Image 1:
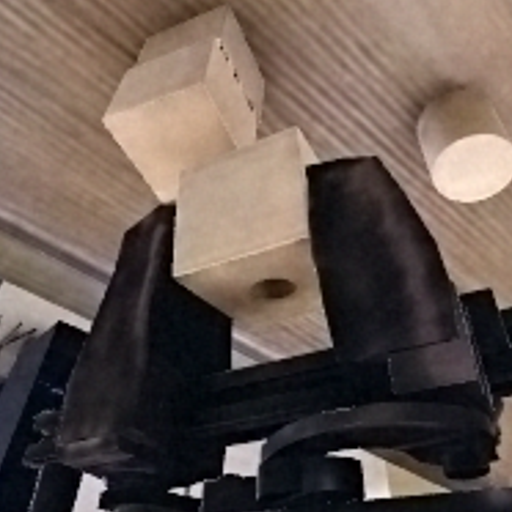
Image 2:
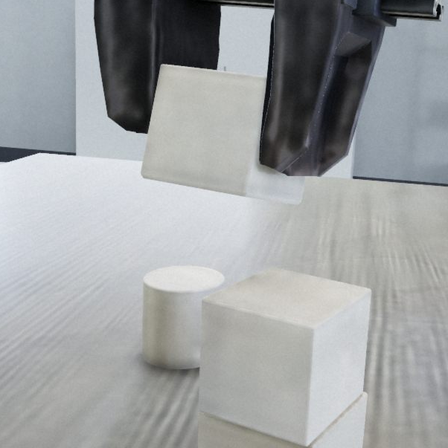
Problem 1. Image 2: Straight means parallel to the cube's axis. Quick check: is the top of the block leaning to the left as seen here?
No.
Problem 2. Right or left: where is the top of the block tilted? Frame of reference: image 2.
right
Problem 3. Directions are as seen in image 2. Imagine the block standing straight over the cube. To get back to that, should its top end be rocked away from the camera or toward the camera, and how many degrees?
Toward the camera, 11.1 degrees.
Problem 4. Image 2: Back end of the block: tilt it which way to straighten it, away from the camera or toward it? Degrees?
Toward the camera, 11.1°
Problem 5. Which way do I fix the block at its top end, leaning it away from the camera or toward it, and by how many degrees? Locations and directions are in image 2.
Toward the camera, 11.1°
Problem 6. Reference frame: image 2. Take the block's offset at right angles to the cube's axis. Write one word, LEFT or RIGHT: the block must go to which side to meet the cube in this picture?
RIGHT
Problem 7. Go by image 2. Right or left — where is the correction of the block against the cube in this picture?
Right
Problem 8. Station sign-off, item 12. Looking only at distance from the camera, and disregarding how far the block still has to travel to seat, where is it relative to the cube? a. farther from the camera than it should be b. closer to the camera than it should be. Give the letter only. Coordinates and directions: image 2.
a
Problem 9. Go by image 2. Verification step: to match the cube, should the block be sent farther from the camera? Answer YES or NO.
NO
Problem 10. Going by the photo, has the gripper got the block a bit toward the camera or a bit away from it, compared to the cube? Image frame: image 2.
A bit away from the camera, 16.7 mm.
